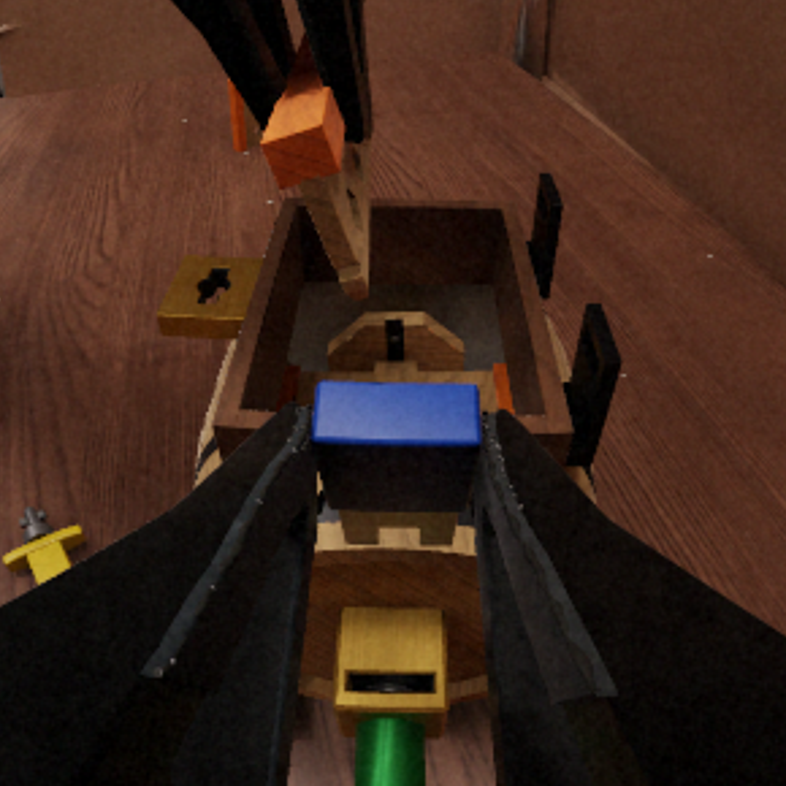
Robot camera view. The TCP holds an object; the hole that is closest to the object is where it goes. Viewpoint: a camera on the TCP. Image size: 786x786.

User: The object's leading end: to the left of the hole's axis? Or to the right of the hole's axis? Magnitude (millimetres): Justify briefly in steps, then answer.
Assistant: Leading end at (399, 541), hole at (390, 682)
Gap along the axis ≈ 53.9 mm
Pushed straight in, it lands at (398, 648)
Its miss has a component of 8.6 px to the right
Scale that way ≈ 4.05 px/mm
Offset = 8.6 / 4.05 = 2.1 mm
Final answer: Right, 2.1 mm
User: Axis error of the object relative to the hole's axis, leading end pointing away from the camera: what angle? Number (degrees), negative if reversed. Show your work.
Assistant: Leading end at (399, 541)
50 mm back along its center line: (396, 414)
If it were straight, that would be at (400, 351)
The difference has a component of 56.3 px nearer to the camera
At about 5.07 px/mm, that's 56.3 / 5.07 = 11.1 mm
Its top leans asin(11.1 / 50) = 13° that way, so its leading end points further from the camera
Final answer: 13
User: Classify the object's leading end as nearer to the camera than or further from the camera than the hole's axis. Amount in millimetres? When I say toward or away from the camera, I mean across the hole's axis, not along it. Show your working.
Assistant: Leading end at (399, 541), hole at (390, 682)
Gap along the axis ≈ 53.9 mm
Pushed straight in, it lands at (398, 648)
Its miss has a component of 33.5 px further from the camera
Scale that way ≈ 3.47 px/mm
Offset = 33.5 / 3.47 = 9.7 mm
Final answer: Further, 9.7 mm
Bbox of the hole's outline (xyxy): [346, 671, 435, 692]
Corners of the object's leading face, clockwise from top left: (350, 532), (448, 534), (448, 548), (349, 547)
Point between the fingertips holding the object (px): (398, 444)
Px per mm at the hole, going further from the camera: 3.5
